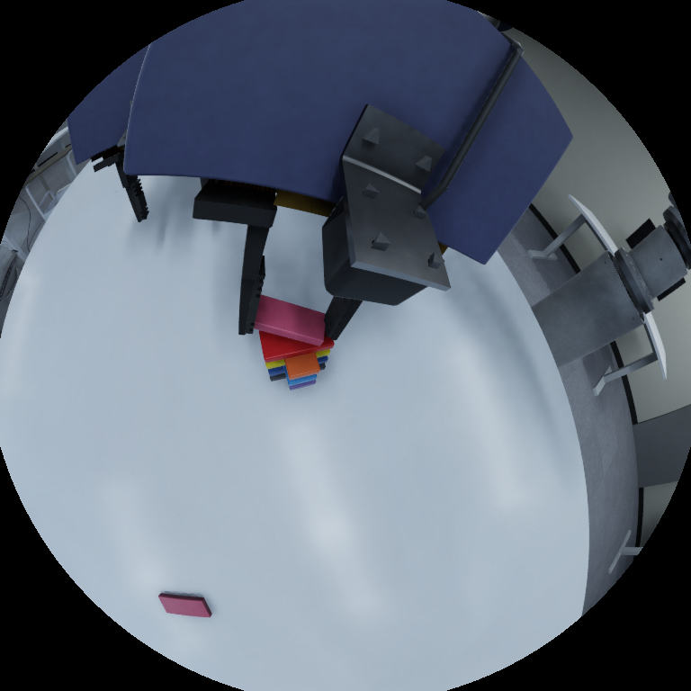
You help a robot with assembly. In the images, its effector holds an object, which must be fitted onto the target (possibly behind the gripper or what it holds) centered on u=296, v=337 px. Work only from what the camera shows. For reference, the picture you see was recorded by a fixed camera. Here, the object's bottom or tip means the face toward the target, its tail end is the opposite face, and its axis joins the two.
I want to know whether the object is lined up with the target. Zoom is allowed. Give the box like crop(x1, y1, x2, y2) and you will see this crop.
crop(170, 230, 330, 390)
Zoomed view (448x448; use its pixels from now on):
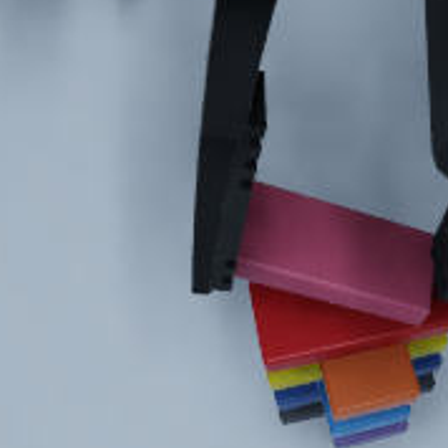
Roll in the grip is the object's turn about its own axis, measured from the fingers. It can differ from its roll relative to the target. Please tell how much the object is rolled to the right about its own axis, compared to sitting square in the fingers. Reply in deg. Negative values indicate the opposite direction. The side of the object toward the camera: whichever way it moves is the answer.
-13
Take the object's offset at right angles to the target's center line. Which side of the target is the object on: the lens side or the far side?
the far side
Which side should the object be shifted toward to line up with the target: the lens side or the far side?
the lens side
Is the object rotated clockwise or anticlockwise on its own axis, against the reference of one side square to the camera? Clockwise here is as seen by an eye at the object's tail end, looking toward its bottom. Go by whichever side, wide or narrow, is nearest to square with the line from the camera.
Anticlockwise
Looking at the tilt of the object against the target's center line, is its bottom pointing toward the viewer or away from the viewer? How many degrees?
5° toward
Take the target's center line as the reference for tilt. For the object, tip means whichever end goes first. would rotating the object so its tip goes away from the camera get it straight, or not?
yes
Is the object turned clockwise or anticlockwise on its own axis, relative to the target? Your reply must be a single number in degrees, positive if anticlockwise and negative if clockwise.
-22
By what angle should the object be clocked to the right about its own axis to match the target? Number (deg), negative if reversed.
22
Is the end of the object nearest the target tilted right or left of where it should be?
left
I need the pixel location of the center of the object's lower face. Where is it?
[326, 260]
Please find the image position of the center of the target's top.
[353, 300]
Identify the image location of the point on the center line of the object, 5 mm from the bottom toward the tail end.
[332, 247]
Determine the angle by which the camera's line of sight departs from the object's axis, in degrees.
34
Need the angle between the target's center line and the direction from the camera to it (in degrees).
24
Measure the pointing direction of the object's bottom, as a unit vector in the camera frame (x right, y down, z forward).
[-0.43, 0.43, 0.79]
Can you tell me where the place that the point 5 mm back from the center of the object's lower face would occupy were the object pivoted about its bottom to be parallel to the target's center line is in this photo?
[326, 248]
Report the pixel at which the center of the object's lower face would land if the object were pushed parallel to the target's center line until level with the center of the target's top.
[326, 276]
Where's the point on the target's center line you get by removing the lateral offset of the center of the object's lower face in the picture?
[354, 284]
